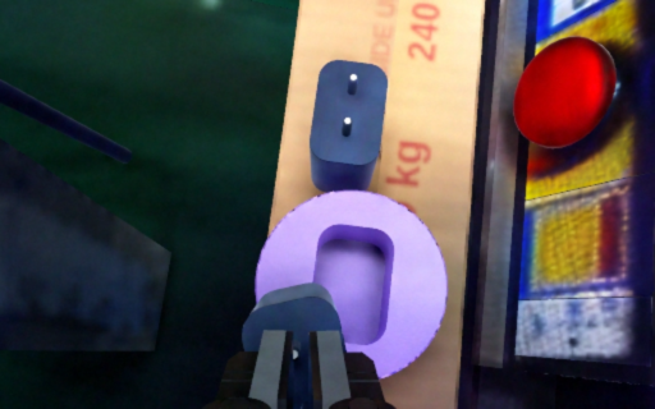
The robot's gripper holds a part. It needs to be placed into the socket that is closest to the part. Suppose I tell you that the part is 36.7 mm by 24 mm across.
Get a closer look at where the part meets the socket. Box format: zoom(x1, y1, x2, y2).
zoom(150, 79, 480, 409)
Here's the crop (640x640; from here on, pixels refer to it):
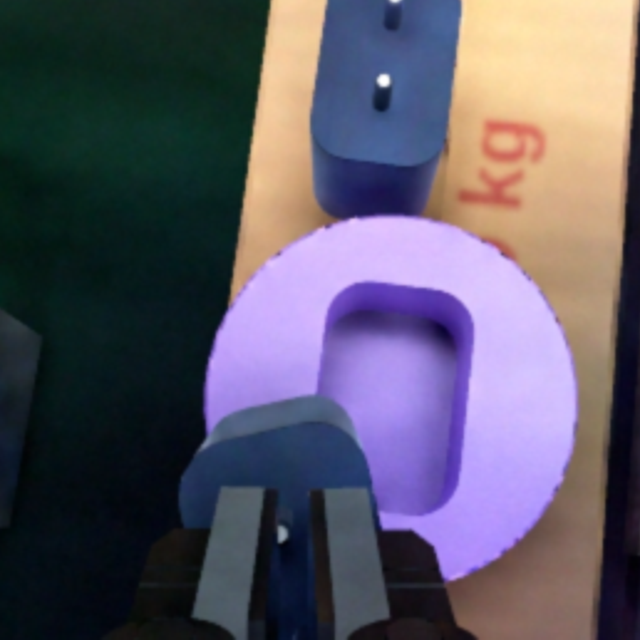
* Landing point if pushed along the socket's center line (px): (297, 514)
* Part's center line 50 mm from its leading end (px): (293, 581)
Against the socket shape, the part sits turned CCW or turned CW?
CCW
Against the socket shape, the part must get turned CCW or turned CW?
CW
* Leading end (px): (296, 514)
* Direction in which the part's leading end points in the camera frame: [-0.03, 0.04, 1.00]
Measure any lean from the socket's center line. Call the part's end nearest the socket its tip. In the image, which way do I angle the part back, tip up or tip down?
Tip down
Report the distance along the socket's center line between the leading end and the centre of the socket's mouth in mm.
Unclear from nearly end-on: about 0 to 21 mm. A look from the side would settle it.
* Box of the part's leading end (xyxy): [207, 394, 385, 635]
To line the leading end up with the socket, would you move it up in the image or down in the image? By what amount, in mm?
Up, 19.4 mm
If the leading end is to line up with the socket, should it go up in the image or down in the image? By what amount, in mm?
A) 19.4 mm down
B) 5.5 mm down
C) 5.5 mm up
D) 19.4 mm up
D
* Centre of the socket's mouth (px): (391, 396)
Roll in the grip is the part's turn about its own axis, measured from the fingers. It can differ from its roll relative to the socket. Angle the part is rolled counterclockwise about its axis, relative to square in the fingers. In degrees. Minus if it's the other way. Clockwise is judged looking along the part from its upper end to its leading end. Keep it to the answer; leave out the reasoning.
13
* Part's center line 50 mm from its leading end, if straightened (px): (287, 510)
